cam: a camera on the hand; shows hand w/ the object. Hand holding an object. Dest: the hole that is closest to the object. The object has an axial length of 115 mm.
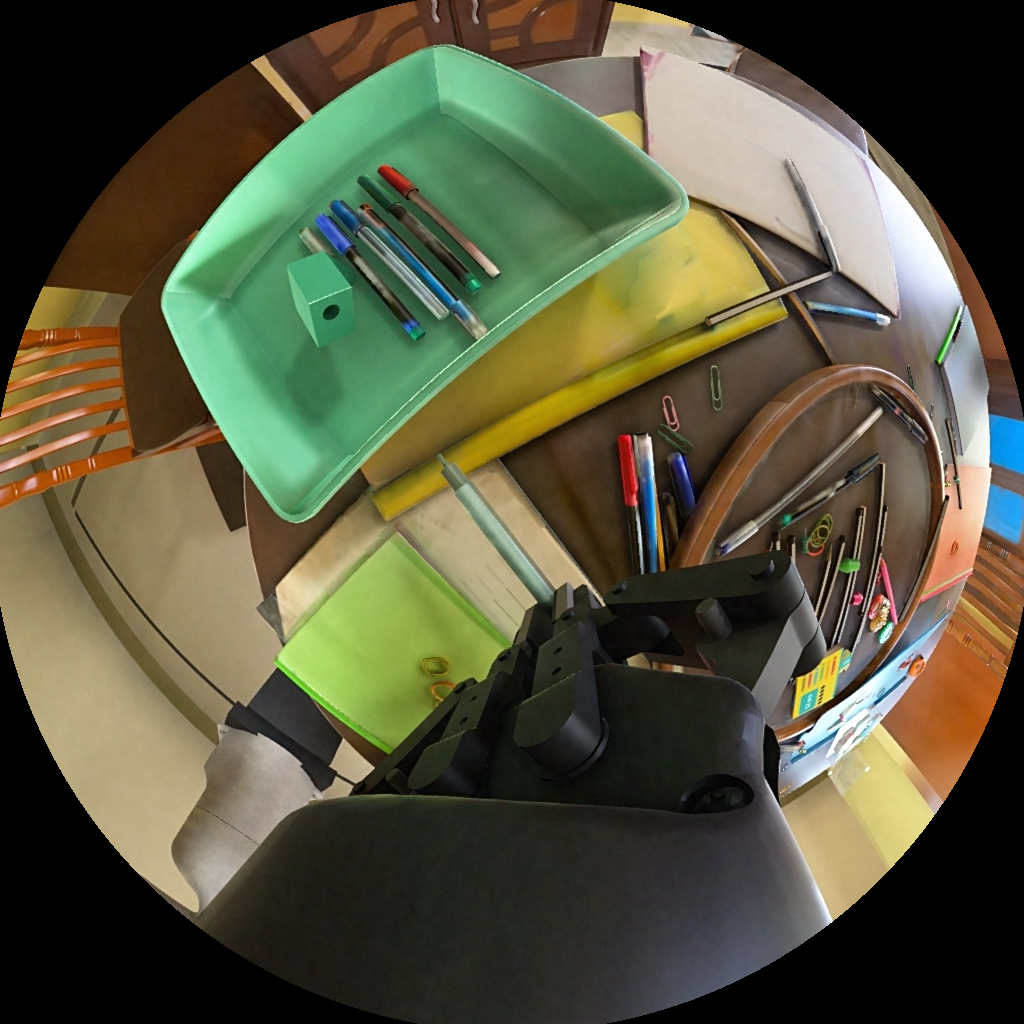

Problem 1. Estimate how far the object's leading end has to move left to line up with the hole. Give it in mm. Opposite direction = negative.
+3.6
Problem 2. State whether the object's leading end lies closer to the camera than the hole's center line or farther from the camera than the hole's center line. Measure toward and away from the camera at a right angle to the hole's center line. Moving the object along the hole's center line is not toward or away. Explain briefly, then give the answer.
Leading end at (437, 454), hole at (331, 312)
Gap along the axis ≈ 101.5 mm
Pushed straight in, it lands at (342, 316)
Its miss has a component of 9.8 px farther from the camera
Scale that way ≈ 1.25 px/mm
Offset = 9.8 / 1.25 = 7.8 mm
Final answer: Farther
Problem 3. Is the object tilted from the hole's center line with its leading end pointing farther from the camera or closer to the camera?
Closer
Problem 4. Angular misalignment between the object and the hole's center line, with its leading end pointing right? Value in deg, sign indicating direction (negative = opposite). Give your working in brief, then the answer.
Leading end at (437, 454)
50 mm back along its center line: (508, 547)
If it were straight, that would be at (506, 548)
The difference has a component of 2.9 px right
At about 2.41 px/mm, that's 2.9 / 2.41 = 1.2 mm
Its tail end leans asin(1.2 / 50) = 1° that way, so its leading end points left
Final answer: -1
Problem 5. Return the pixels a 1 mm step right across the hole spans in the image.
1.9
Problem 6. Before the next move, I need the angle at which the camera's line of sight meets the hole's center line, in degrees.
42°
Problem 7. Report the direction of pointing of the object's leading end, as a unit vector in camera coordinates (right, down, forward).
[-0.61, -0.79, 0.02]
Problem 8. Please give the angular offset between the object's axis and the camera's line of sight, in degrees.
74°
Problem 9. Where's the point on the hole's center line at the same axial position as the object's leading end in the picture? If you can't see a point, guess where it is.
(427, 454)
